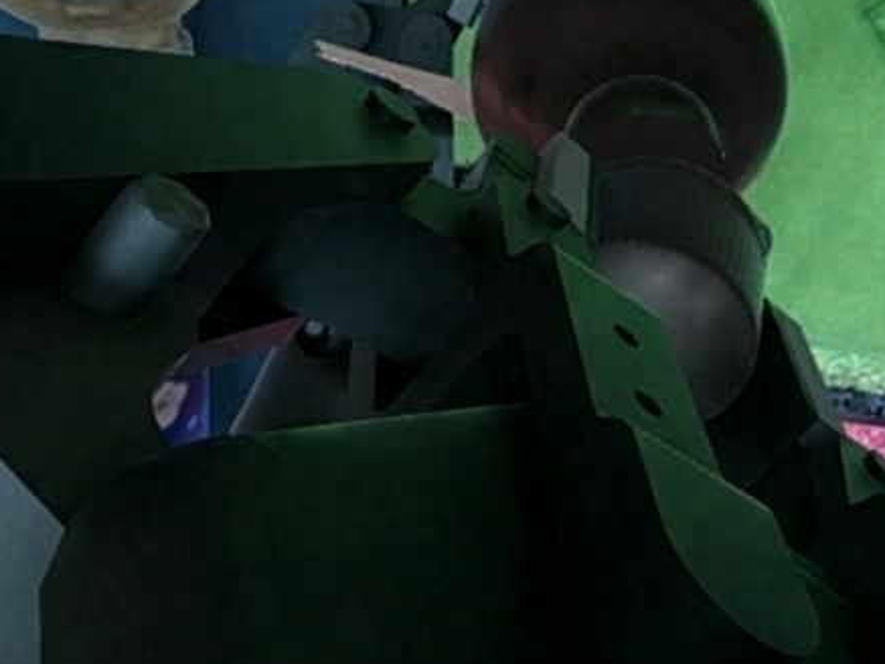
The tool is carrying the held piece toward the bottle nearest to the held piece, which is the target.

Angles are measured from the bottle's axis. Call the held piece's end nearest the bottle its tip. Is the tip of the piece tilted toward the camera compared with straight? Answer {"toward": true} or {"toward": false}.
{"toward": true}

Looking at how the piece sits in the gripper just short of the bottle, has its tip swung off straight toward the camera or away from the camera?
Its tip has swung 3.5° toward the camera.

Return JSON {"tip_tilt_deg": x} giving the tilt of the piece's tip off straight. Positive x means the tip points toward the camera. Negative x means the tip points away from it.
{"tip_tilt_deg": 3.5}

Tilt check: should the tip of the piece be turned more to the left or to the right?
left

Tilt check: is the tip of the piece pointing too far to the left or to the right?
right
